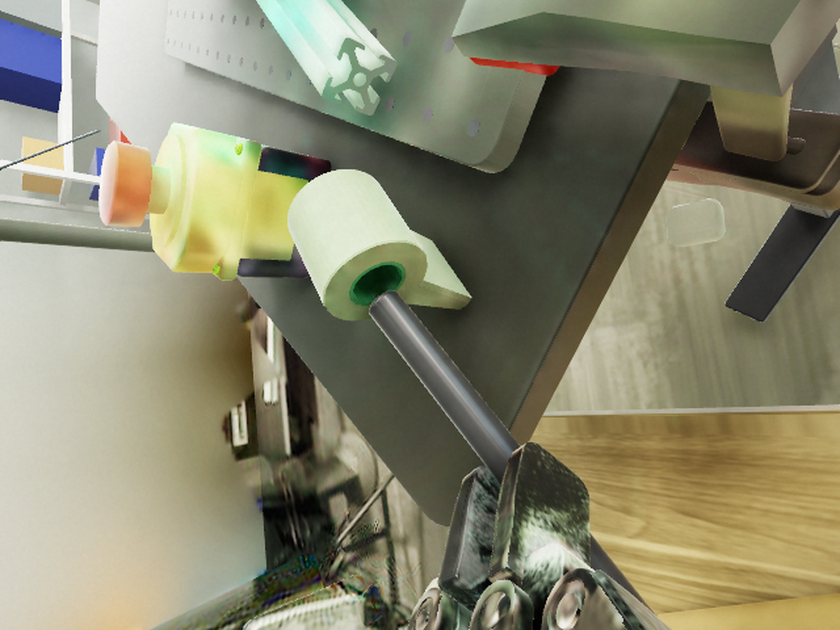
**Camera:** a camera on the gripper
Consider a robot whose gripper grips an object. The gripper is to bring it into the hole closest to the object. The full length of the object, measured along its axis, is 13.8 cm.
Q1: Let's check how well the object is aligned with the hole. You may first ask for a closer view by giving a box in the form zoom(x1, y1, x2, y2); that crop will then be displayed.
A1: zoom(310, 250, 460, 400)
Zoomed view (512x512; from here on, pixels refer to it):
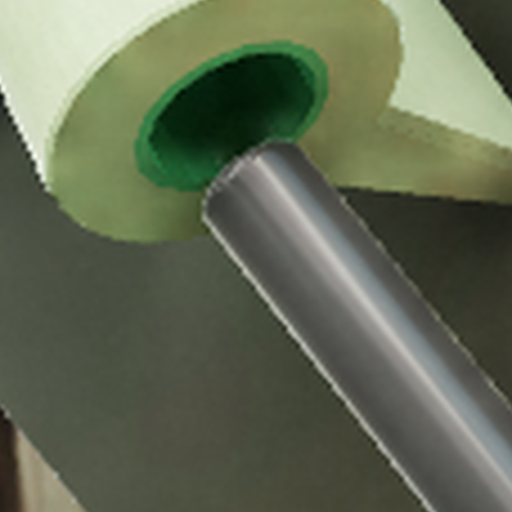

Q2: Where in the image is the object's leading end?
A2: (243, 170)

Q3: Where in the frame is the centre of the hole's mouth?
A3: (233, 119)

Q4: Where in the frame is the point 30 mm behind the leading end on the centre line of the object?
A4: (444, 424)

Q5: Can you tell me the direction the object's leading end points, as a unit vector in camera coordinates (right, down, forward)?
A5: [-0.61, -0.75, 0.25]

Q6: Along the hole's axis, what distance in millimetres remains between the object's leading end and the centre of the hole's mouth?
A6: 2.6 mm

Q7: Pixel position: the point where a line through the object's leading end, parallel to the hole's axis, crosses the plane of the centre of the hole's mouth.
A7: (231, 149)

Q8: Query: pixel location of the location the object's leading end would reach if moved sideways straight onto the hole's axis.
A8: (245, 140)

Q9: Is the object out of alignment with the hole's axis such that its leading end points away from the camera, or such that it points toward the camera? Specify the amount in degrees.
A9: toward, 13°

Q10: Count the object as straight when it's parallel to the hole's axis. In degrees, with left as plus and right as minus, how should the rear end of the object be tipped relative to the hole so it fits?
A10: +8°

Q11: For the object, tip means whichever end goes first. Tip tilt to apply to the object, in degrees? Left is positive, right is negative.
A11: -8°

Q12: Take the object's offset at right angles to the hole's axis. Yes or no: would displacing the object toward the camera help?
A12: Yes

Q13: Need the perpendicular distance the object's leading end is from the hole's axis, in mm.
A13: 4.5 mm
